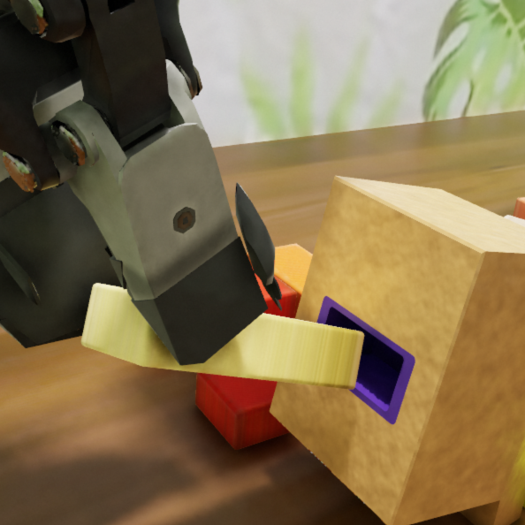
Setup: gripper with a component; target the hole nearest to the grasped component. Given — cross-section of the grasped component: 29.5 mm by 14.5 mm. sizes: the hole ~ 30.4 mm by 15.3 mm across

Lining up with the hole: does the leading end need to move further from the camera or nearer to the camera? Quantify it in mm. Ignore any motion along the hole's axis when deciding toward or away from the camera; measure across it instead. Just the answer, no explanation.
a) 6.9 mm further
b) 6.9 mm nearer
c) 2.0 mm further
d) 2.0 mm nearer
b
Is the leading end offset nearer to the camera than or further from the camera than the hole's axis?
further
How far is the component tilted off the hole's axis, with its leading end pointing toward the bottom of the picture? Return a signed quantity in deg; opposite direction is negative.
+9
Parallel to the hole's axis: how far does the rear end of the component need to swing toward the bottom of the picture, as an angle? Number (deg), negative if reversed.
+9
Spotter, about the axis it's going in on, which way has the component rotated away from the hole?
Counterclockwise
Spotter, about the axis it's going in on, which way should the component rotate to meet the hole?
Clockwise
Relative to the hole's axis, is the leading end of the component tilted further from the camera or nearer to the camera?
further
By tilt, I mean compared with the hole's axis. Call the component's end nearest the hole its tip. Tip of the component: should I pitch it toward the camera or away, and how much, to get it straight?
Toward, 3°
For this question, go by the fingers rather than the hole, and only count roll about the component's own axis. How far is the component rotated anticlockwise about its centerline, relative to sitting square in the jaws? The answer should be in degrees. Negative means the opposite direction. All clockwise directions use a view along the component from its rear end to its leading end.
+3
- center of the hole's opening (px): x=357, y=356
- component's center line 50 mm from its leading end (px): x=154, y=327
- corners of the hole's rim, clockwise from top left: x=330, y=305, x=404, y=357, x=386, y=413, x=316, y=356
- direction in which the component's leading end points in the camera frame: [0.74, 0.19, 0.65]
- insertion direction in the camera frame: [0.77, 0.03, 0.64]
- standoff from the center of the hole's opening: 5.9 mm
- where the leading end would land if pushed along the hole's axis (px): x=339, y=351
